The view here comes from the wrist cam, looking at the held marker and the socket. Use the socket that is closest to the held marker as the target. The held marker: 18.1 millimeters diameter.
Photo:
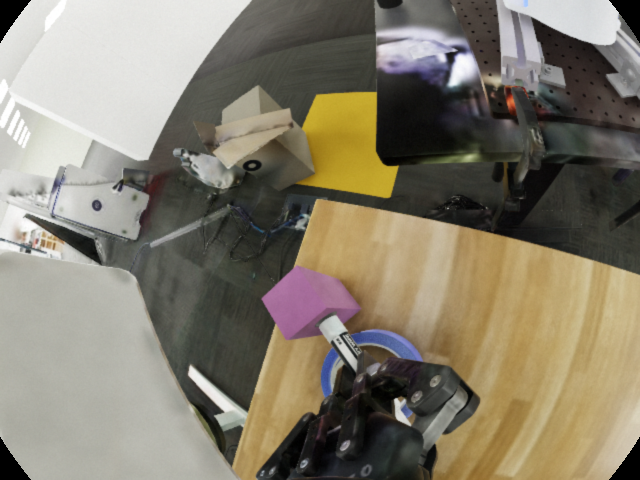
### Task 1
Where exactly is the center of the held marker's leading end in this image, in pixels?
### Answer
(327, 321)

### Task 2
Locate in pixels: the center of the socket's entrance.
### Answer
(325, 319)

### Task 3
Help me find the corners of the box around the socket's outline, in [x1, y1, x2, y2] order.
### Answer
[316, 312, 335, 326]

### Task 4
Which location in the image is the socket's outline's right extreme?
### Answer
(335, 312)

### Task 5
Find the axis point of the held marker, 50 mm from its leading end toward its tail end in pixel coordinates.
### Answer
(362, 369)

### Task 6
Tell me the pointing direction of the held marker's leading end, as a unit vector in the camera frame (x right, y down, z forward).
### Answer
[-0.53, -0.65, 0.54]

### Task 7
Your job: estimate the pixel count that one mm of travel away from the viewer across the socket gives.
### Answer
0.3

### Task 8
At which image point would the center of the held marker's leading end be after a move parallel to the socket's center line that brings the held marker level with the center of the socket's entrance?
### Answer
(326, 319)

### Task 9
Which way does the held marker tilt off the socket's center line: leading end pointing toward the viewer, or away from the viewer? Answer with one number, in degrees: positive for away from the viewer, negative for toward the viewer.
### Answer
5

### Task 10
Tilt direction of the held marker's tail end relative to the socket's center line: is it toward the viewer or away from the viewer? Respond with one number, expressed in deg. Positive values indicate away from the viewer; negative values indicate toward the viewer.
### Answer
-5

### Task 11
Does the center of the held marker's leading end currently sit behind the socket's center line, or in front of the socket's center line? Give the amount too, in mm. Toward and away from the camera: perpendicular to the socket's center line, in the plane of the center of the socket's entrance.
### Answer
Can't tell exactly from this view: probably between 5.0 mm in front and 11.0 mm behind. I'd look again from closer, or from another side.

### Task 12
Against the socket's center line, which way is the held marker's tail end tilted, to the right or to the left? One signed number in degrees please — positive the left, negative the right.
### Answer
1

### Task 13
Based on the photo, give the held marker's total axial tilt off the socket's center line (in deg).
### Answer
5 degrees
